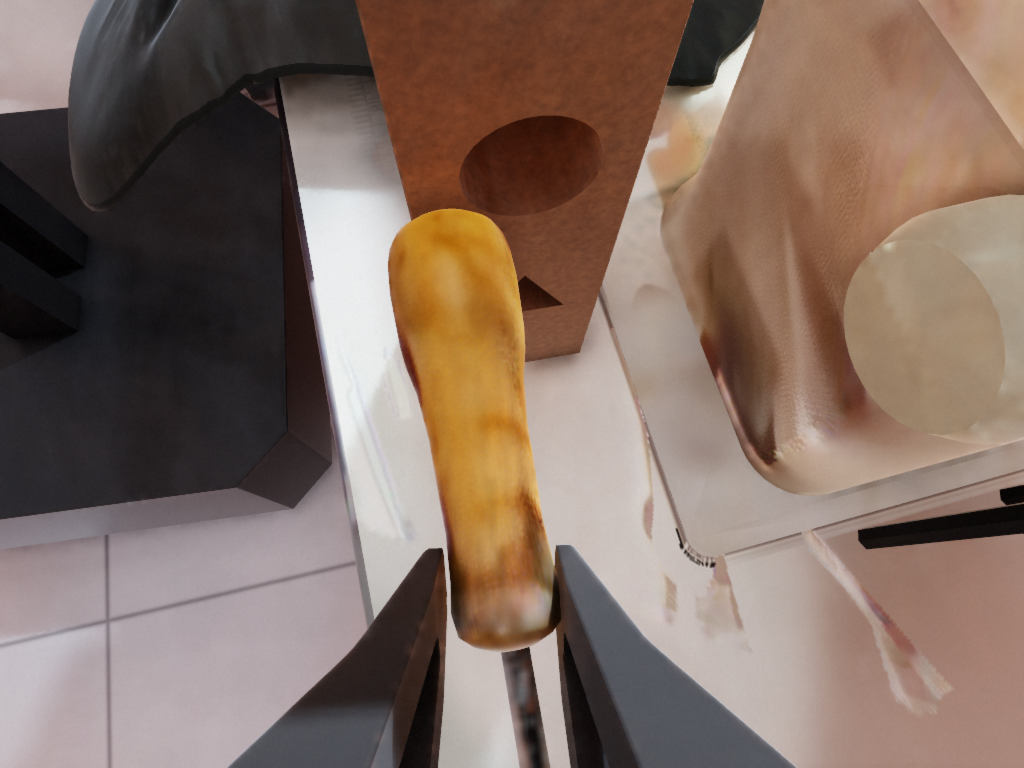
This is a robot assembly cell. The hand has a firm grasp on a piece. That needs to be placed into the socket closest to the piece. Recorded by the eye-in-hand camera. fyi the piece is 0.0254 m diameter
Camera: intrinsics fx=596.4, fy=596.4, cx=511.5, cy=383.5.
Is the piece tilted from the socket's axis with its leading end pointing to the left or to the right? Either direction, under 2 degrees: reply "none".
none
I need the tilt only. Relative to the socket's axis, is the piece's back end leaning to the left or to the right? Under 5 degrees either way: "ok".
ok
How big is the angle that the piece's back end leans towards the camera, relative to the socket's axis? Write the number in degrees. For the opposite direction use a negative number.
-3
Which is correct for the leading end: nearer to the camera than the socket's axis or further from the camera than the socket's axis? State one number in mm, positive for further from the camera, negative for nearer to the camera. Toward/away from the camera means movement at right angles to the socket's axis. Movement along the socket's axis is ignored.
2
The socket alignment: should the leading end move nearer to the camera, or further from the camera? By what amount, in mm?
Nearer, 2 mm
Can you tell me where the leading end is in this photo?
[443, 225]
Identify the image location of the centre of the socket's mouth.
[531, 171]
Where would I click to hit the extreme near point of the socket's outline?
[527, 117]
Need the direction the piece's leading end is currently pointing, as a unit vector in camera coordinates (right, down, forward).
[-0.17, -0.95, 0.26]
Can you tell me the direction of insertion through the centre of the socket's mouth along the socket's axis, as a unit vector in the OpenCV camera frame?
[-0.19, -0.93, 0.31]
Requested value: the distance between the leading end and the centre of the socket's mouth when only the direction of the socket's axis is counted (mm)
7 mm
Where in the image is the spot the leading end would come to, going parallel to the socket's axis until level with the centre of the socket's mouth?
[438, 196]
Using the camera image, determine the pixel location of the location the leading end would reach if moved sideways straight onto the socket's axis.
[538, 200]
